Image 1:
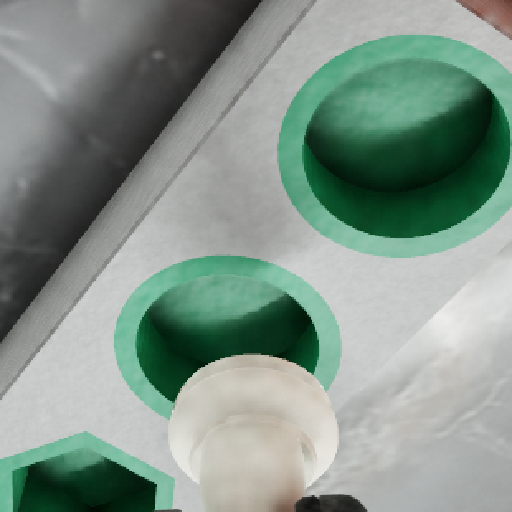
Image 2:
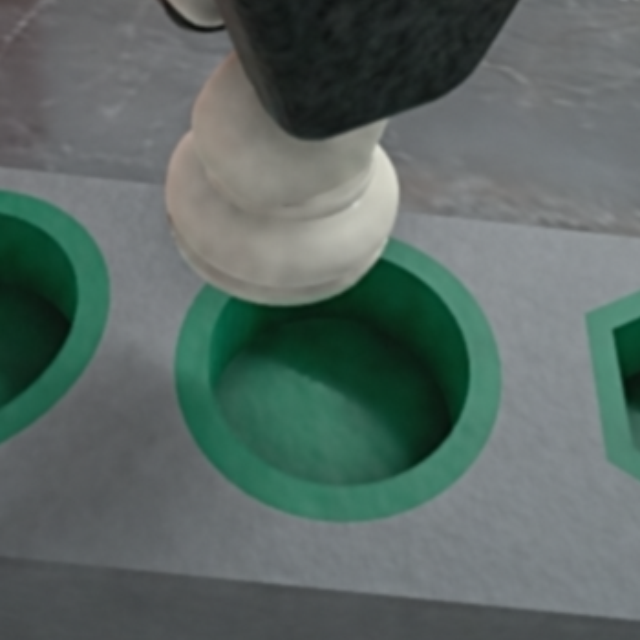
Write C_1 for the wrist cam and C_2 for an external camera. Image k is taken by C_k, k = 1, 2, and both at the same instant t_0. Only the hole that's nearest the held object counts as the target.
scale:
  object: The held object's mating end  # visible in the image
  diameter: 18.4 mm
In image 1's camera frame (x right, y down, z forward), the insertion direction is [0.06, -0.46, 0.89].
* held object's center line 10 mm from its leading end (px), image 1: (253, 480)
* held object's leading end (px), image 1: (253, 407)

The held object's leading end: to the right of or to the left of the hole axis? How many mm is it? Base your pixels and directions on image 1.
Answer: right, 3.3 mm
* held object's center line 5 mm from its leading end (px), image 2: (285, 176)
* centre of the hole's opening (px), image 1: (227, 349)

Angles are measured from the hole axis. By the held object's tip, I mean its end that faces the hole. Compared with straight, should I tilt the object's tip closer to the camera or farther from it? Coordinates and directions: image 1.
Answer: Farther from the camera.

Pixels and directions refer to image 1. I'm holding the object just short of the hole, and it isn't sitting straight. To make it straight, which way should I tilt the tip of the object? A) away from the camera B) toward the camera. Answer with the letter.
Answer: A
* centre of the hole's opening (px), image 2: (340, 354)

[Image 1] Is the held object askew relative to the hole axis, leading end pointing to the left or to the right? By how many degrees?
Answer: left, 1°
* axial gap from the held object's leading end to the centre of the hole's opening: 16.6 mm
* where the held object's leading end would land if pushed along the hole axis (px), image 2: (266, 351)
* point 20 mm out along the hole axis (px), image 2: (363, 198)
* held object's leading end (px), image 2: (277, 222)
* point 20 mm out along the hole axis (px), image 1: (221, 466)
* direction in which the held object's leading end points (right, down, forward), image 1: [0.04, -0.52, 0.85]

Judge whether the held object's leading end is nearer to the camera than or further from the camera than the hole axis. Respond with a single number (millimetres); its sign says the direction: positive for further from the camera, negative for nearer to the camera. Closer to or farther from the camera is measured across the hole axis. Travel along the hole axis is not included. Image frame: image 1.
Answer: -5.8
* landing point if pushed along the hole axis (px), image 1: (254, 314)
